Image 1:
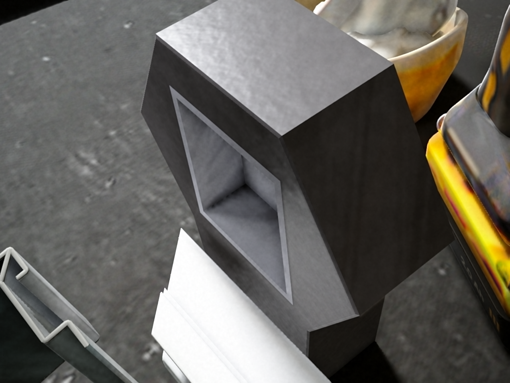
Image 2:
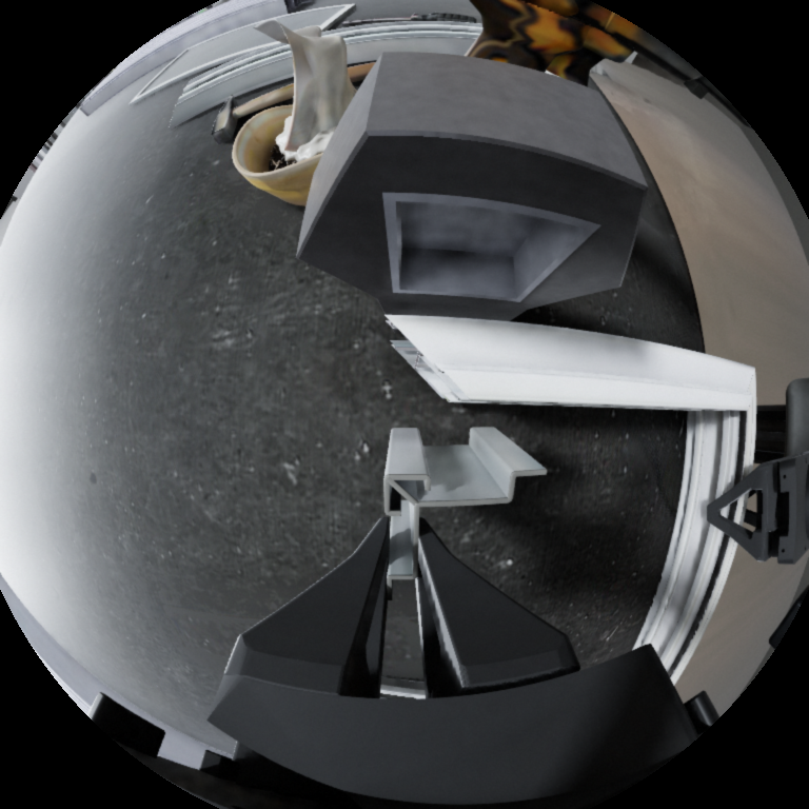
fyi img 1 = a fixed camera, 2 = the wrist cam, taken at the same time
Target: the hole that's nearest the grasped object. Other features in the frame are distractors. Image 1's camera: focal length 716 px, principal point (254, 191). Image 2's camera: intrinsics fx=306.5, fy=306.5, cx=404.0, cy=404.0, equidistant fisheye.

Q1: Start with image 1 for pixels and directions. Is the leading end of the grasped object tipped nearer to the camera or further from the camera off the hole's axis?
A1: Nearer

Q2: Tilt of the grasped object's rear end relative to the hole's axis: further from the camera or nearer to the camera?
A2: Further

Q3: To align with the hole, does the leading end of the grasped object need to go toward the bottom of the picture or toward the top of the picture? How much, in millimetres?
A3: Up, 8 mm

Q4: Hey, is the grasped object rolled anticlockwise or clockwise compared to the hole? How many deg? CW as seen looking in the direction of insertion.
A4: Clockwise, 1°

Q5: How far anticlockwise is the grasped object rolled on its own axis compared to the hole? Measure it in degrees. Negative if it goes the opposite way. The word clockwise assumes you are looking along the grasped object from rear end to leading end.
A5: -1

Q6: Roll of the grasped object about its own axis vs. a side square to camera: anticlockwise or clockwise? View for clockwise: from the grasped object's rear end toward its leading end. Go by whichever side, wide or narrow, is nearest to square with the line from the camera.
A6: Anticlockwise

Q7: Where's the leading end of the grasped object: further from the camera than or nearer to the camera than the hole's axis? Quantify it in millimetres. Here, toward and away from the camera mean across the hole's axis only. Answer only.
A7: Further, 17 mm

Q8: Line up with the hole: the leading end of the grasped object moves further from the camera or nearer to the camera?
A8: Nearer

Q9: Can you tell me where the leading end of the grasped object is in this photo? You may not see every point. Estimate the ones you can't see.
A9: (86, 327)

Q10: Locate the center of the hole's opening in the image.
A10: (233, 199)

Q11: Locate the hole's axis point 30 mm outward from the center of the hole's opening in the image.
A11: (161, 247)

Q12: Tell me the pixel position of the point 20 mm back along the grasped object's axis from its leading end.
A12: (38, 369)

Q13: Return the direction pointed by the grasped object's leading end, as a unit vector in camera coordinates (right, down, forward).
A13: [0.73, -0.64, 0.23]

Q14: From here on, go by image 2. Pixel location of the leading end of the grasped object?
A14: (453, 445)

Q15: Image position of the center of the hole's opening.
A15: (474, 261)

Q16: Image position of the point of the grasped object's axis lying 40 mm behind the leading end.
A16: (448, 536)

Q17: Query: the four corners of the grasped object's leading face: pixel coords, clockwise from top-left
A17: (390, 427), (494, 426), (547, 469), (383, 475)

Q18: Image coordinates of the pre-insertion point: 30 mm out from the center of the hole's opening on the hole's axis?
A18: (476, 346)

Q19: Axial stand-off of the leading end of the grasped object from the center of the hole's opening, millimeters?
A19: 63 mm

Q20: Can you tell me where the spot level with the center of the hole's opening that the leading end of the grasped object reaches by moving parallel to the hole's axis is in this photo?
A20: (457, 281)

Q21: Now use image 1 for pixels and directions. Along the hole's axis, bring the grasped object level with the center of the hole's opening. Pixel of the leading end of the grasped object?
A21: (234, 226)
